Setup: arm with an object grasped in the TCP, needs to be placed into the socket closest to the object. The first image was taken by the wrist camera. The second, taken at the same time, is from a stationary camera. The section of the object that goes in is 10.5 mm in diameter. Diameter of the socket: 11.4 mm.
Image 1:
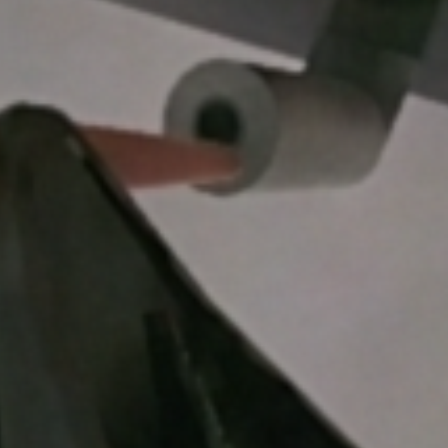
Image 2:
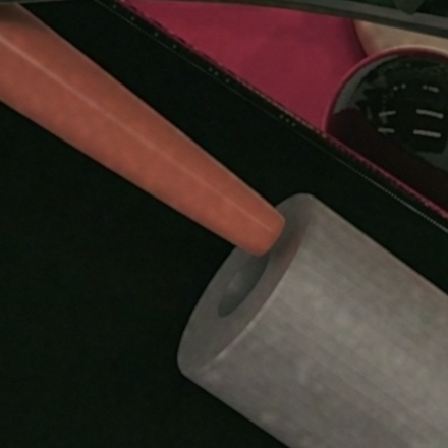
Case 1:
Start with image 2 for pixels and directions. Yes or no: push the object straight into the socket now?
No. Shift the object 7 mm down in the image and 5 mm away from the camera. Then push it straight in.
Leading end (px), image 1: (231, 162)
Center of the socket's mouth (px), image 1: (217, 126)
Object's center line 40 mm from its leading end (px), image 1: (110, 160)
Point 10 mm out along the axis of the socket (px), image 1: (191, 125)
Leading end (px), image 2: (276, 241)
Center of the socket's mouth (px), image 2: (244, 282)
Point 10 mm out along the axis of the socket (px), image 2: (184, 239)
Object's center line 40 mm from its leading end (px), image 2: (23, 62)
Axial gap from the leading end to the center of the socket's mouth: 1 mm
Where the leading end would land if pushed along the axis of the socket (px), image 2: (282, 245)
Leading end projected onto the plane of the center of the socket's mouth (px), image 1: (234, 162)

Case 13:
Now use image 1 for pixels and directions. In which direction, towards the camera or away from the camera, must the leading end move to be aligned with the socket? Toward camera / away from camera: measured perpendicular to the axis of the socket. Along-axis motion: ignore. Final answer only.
Away

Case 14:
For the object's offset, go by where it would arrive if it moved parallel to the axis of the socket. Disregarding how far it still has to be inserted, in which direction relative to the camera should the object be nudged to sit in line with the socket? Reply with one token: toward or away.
away

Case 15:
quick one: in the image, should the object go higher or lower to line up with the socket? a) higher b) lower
a

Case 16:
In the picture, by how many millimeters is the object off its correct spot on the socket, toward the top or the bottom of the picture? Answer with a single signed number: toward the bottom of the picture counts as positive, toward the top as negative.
+7 mm
